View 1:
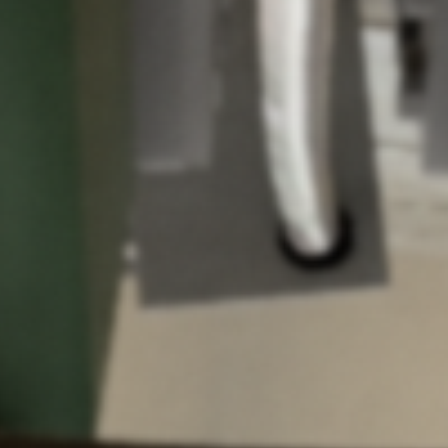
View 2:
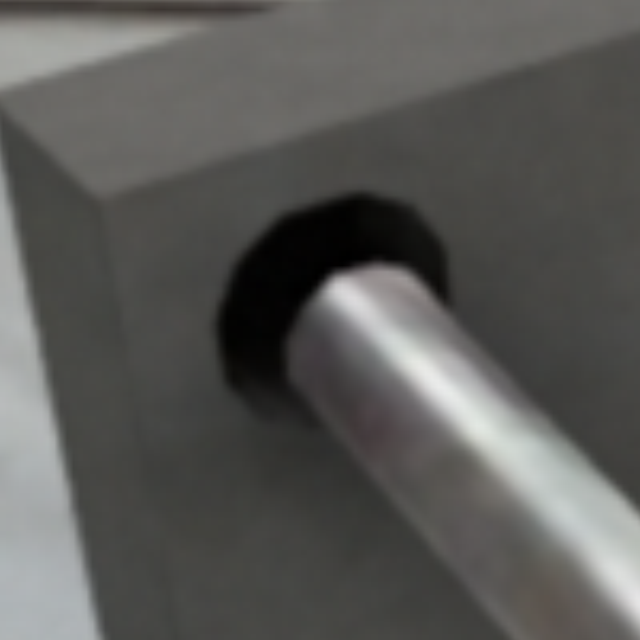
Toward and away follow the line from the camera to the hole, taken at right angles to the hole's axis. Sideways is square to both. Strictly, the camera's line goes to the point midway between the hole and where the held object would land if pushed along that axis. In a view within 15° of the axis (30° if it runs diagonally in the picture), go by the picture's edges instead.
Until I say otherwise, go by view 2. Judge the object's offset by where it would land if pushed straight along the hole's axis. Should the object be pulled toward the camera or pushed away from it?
pulled
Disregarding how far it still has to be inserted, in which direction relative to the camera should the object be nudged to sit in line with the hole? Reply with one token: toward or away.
toward
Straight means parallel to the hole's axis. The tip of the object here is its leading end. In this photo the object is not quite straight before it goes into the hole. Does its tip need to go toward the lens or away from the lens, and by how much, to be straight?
Away from the lens, 7°
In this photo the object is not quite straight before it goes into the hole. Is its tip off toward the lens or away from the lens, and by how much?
Toward the lens, 7°
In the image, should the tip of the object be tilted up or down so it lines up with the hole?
down
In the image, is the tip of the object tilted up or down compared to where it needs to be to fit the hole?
up
